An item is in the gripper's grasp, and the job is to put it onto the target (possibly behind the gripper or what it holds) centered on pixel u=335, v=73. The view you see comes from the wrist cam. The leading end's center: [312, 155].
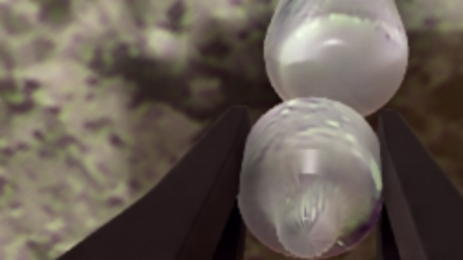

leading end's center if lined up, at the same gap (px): [334, 128]
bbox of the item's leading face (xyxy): [245, 94, 381, 212]
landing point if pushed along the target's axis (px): [317, 97]
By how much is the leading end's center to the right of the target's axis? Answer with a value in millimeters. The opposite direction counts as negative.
-3
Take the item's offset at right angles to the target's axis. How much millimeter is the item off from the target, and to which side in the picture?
3 mm to the left
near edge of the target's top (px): [337, 31]
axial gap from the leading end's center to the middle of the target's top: 21 mm
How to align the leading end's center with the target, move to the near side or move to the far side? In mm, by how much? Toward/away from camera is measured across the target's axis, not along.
5 mm to the near side
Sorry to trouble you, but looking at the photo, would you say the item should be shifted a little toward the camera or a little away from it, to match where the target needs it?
toward
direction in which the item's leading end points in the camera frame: [0.03, -0.37, 0.93]
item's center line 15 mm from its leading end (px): [308, 211]
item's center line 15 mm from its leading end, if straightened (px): [308, 209]
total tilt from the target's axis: 1.2 degrees
